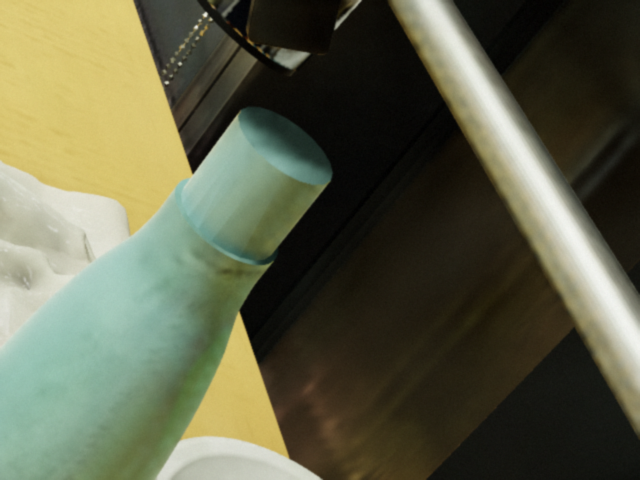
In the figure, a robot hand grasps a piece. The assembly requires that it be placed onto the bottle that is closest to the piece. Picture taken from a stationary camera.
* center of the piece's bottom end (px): (241, 31)
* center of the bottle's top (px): (286, 144)
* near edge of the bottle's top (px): (273, 164)
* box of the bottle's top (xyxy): [239, 106, 332, 184]
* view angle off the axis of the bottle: 67 deg
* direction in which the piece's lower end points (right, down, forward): [-0.66, 0.70, 0.27]
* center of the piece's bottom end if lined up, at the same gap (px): (322, 98)
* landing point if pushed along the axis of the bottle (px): (207, 79)
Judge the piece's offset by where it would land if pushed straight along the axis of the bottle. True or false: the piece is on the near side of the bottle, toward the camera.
False
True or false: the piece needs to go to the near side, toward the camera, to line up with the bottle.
True
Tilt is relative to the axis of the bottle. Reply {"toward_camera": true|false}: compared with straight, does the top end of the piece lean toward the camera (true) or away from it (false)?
{"toward_camera": false}
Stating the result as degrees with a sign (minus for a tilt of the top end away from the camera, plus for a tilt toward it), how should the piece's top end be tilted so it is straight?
+10°
